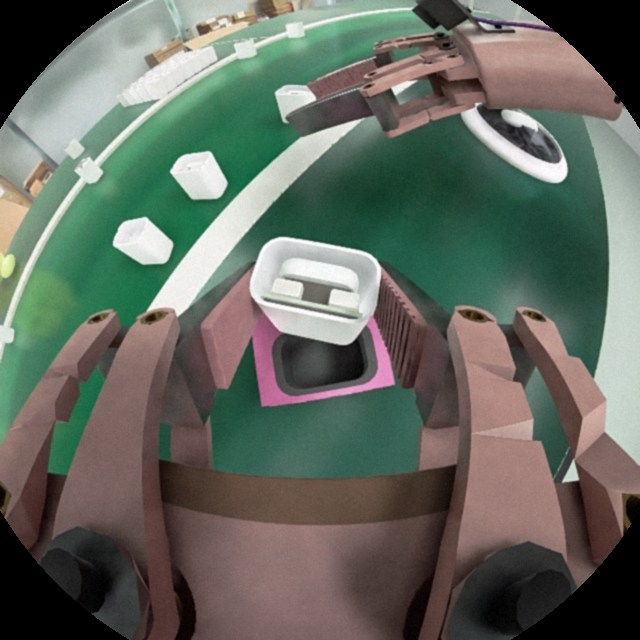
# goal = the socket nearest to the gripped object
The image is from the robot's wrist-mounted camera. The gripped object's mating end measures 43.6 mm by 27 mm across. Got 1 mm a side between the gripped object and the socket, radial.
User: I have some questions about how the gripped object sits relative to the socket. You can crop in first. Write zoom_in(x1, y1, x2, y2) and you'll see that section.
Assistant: zoom_in(220, 260, 430, 470)
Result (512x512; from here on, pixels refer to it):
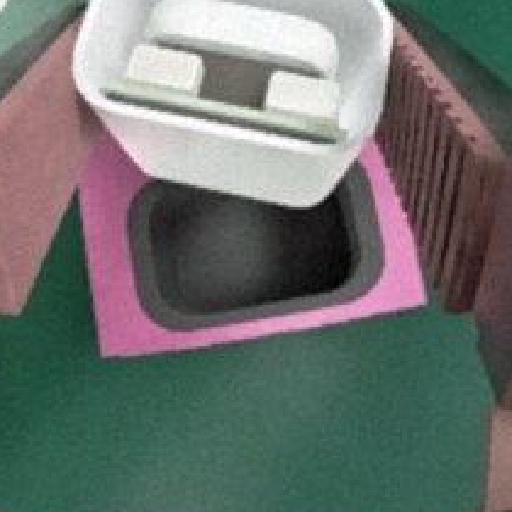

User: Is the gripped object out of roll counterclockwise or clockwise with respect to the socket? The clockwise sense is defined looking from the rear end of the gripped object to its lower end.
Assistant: Clockwise

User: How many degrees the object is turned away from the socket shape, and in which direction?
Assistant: 22° clockwise

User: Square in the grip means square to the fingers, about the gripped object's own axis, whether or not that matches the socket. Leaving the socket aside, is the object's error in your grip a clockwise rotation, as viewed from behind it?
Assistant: Yes

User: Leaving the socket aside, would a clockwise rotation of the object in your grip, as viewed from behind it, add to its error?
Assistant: Yes

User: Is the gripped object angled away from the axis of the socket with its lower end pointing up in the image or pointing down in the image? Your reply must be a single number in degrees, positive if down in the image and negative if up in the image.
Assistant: 1

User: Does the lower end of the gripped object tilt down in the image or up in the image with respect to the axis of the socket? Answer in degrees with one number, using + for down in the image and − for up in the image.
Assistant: 1

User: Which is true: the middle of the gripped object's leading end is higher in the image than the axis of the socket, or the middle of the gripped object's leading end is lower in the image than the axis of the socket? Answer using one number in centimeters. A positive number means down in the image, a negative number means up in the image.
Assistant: -2.10

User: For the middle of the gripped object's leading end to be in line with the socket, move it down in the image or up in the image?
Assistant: Down
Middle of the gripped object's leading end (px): [238, 133]
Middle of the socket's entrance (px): [252, 239]
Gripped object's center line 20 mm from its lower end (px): [236, 101]
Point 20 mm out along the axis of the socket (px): [244, 229]
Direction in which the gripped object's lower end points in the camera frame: [0.01, 0.26, 0.96]

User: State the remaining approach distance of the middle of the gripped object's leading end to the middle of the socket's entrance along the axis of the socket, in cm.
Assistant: Can't tell exactly when looking along the axis: about 0.00 to 1.40 cm. A look from the side would settle it.
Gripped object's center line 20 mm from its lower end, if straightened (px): [226, 103]
